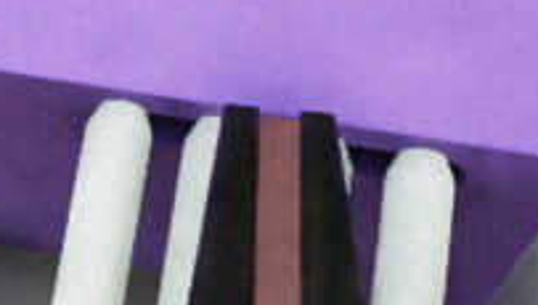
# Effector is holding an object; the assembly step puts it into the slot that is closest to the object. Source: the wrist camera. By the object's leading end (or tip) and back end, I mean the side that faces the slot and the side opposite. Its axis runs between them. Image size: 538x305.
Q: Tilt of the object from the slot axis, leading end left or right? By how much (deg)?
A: 0 degrees

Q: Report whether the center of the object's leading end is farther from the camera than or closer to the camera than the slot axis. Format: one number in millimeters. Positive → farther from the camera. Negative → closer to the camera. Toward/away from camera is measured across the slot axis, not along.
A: -6.6

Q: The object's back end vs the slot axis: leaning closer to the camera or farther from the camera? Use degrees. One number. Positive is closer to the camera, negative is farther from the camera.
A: -3

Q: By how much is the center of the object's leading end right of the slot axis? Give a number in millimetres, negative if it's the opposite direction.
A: -1.5

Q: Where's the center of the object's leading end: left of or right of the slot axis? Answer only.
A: Left
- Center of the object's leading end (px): (271, 132)
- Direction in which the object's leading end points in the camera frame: [0.19, -0.91, 0.36]
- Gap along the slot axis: 0.6 mm
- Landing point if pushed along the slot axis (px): (271, 128)
